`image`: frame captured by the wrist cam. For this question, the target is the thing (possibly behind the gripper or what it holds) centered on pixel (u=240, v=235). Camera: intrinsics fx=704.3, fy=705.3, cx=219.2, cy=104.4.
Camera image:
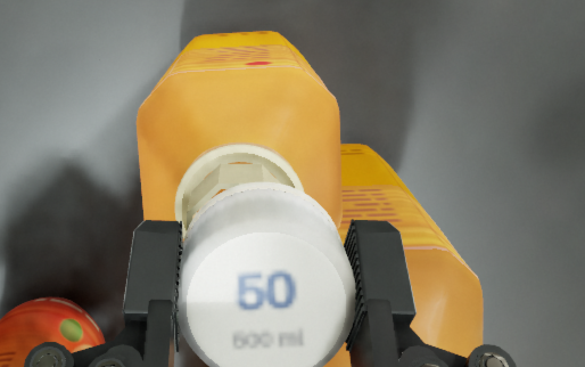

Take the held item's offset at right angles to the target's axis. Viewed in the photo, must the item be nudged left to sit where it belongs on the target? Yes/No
Yes
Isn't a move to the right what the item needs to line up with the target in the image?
No
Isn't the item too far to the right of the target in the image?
Yes
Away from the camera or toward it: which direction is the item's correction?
Away from the camera.
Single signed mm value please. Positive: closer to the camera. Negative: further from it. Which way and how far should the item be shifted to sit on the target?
-2.2
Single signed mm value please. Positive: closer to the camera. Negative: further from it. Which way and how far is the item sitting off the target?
2.2
